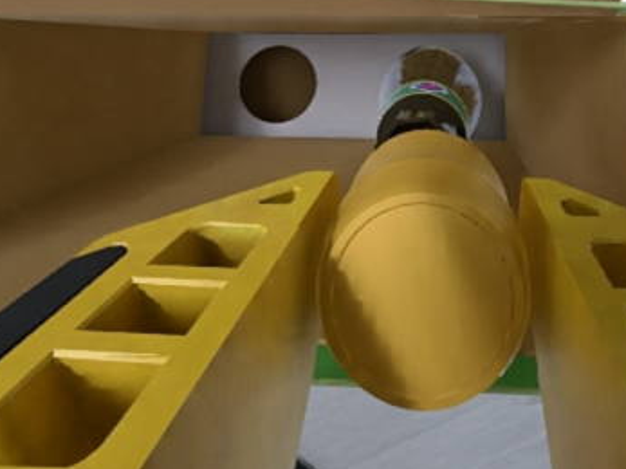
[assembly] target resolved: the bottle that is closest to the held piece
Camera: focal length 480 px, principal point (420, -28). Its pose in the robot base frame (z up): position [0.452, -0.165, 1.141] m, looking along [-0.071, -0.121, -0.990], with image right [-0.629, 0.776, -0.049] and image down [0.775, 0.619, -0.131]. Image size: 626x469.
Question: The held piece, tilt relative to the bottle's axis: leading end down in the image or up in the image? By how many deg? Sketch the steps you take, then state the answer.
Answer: Leading end at (427, 210)
30 mm back along its center line: (422, 284)
If it were straight, that would be at (421, 280)
The difference has a component of 4.7 px down in the image
At about 7.04 px/mm, that's 4.7 / 7.04 = 0.7 mm
Its rear end leans asin(0.7 / 30) = 1° that way, so its leading end points up in the image
So: up, 1°

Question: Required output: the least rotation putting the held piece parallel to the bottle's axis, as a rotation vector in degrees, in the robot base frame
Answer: [1, -1, 0]

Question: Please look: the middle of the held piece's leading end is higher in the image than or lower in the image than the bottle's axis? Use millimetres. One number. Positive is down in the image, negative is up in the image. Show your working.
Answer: Leading end at (427, 210), bottle at (417, 160)
Gap along the axis ≈ 48.0 mm
Pushed straight on, it lands at (432, 155)
Its miss has a component of 5.7 px up in the image
Scale that way ≈ 3.32 px/mm
Offset = 5.7 / 3.32 = 1.7 mm
So: -1.7

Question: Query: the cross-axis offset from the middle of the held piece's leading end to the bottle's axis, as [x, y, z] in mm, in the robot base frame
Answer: [4.4, -2.8, 0.0]

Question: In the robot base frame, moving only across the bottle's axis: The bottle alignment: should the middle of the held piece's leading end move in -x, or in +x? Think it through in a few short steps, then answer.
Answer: Move right ≈ -4.9 mm, along [-0.63, 0.78, 0.00]
Move down in the image ≈ 1.7 mm, along [0.78, 0.63, 0.00]
x: -4.9 × -0.63 + 1.7 × 0.78 = 4.4 mm
So: +x

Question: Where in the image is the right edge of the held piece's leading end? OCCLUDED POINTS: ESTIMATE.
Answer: (506, 211)

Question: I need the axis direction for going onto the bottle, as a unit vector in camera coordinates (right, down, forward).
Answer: [0.05, 0.13, 0.99]

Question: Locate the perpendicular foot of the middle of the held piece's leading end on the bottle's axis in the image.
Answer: (404, 217)
